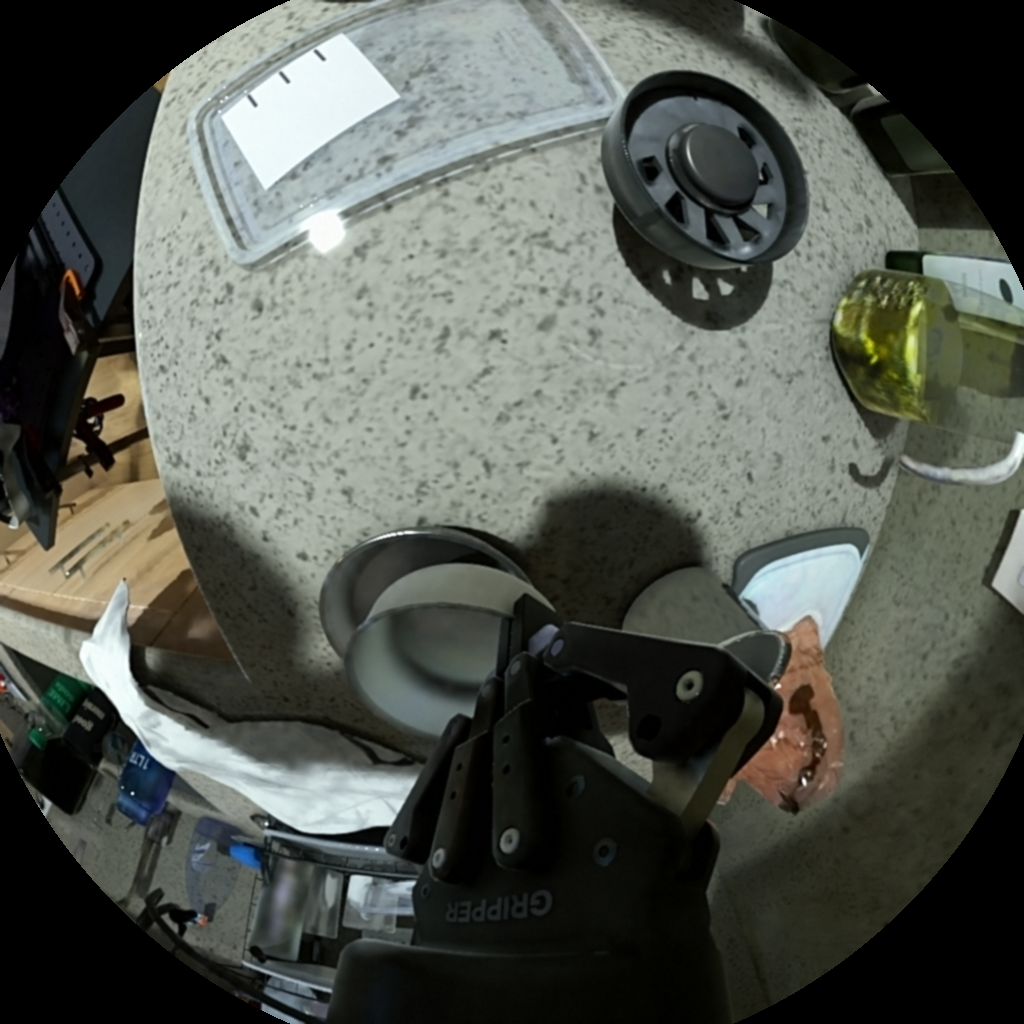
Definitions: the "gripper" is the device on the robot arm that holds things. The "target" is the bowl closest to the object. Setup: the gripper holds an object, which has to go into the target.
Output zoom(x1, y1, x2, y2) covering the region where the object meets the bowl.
zoom(180, 270, 770, 860)
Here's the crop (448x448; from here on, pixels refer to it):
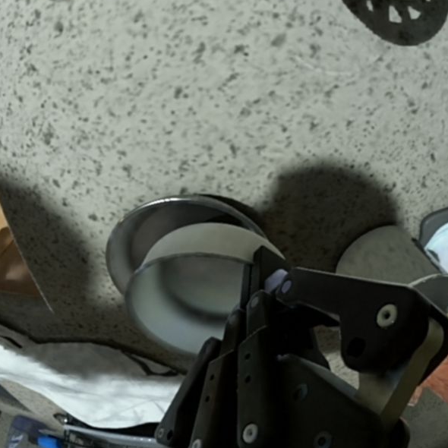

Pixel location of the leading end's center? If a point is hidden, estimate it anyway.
[218, 274]

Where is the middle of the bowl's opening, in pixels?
[188, 274]

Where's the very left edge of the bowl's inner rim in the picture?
[109, 266]

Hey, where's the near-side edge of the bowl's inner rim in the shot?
[190, 202]

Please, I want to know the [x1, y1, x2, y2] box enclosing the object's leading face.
[156, 222, 283, 313]

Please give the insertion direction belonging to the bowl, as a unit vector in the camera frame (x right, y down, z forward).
[-0.10, -0.43, 0.90]

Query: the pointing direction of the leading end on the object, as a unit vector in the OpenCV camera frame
[0.02, -0.45, 0.89]

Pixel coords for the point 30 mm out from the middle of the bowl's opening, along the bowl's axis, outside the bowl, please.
[185, 303]

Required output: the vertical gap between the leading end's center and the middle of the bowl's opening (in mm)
12 mm

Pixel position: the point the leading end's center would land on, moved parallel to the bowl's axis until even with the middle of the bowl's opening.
[218, 263]

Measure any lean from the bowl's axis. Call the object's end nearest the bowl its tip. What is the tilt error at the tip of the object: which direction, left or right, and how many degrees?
Right, 7°

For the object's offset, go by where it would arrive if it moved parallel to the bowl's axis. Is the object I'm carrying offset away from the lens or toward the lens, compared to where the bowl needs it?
It's offset toward the lens.

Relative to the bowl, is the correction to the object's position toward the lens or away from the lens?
Away from the lens

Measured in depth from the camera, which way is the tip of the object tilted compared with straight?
Toward the camera

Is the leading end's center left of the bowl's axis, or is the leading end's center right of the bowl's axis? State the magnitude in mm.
Right, 22 mm

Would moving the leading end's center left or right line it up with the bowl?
Left
